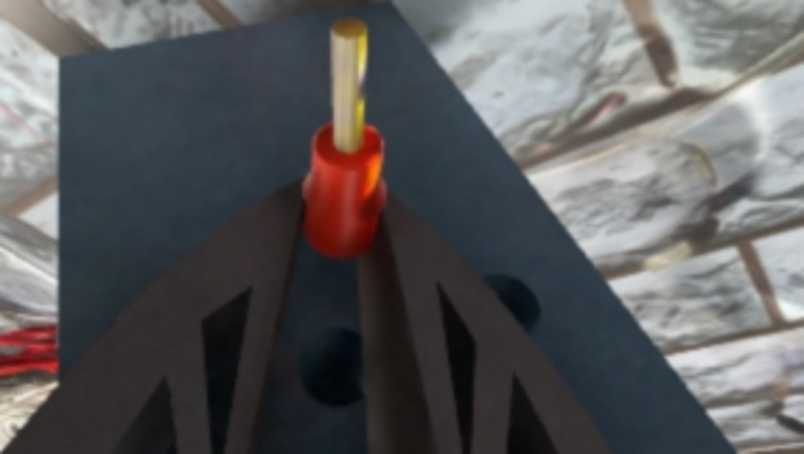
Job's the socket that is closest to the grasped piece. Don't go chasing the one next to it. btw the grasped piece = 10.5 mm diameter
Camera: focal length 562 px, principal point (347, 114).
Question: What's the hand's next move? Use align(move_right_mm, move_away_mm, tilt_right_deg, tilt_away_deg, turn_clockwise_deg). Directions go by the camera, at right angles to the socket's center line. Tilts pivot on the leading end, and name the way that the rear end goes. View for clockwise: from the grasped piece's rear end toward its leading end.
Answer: align(0.2, -9.9, -1, 0, 0)
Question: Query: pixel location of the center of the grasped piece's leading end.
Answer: (342, 226)
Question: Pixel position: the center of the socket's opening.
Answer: (337, 365)
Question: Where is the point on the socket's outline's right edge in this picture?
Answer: (376, 366)
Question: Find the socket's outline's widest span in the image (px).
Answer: 80 px
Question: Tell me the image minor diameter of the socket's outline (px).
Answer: 78 px
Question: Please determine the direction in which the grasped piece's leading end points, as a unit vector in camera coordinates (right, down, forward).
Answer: [-0.05, 0.72, 0.69]
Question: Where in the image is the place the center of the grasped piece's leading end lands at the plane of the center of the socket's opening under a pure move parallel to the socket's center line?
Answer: (339, 303)
